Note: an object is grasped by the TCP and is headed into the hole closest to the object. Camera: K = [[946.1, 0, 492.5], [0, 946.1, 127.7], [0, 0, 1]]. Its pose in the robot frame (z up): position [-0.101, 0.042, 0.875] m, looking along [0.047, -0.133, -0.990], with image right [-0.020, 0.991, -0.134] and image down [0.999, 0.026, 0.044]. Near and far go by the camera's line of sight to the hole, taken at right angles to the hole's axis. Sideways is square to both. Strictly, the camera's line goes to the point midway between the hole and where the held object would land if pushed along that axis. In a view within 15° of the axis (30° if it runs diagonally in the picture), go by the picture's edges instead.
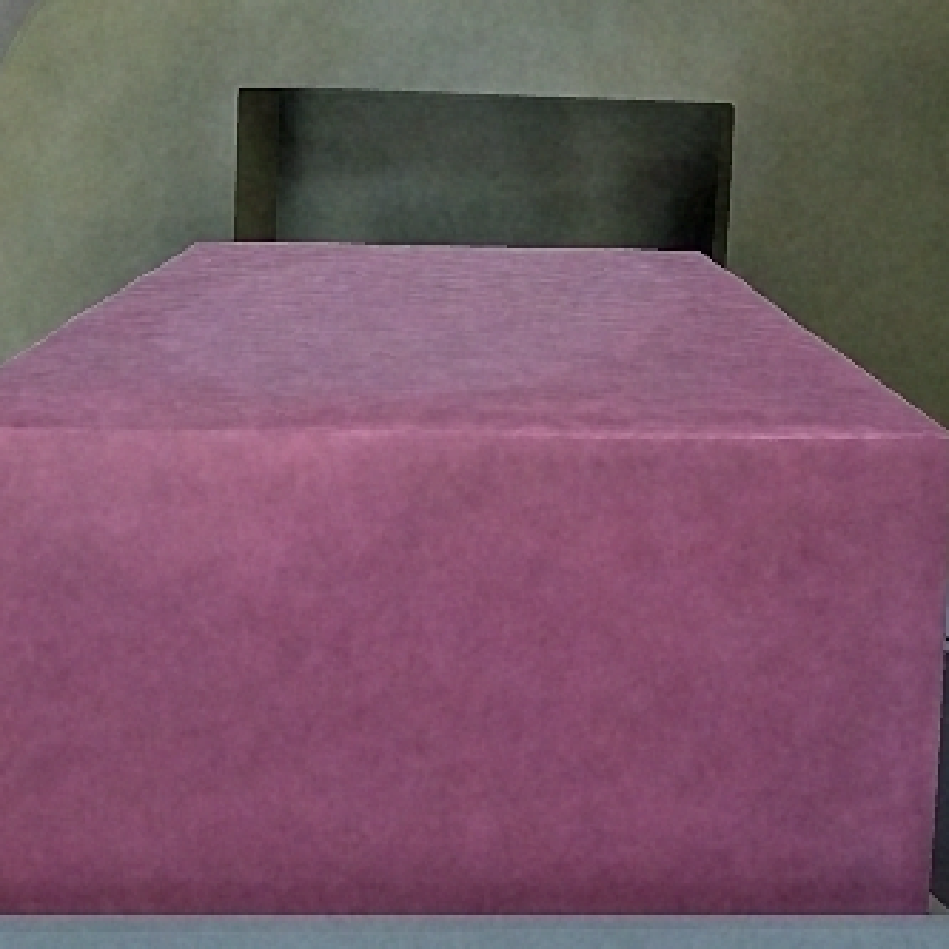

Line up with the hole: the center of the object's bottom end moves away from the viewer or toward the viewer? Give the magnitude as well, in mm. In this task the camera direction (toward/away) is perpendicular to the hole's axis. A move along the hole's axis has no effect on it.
15 mm toward
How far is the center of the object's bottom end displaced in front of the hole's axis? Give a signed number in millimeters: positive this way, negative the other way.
-15
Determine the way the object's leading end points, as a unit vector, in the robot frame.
[0.00, -0.17, -0.99]
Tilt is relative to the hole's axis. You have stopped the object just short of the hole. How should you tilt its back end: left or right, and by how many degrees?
Left, 9°
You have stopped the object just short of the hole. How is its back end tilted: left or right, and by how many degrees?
Right, 9°
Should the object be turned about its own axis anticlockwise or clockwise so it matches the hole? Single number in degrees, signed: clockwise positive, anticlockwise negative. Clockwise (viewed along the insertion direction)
1
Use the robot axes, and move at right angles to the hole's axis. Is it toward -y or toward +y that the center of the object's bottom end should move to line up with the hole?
+y
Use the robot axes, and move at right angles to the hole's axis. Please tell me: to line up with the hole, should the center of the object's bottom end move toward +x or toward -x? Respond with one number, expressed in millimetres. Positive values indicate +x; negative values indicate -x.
-16
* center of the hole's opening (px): [467, 343]
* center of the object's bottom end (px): [441, 493]
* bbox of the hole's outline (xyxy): [224, 84, 734, 613]
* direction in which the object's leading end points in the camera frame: [-0.03, -0.05, 1.00]
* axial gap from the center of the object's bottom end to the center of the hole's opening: 7 mm
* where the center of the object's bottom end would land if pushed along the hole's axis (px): [452, 469]
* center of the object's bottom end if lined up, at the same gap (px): [457, 360]
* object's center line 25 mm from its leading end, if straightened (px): [390, 610]
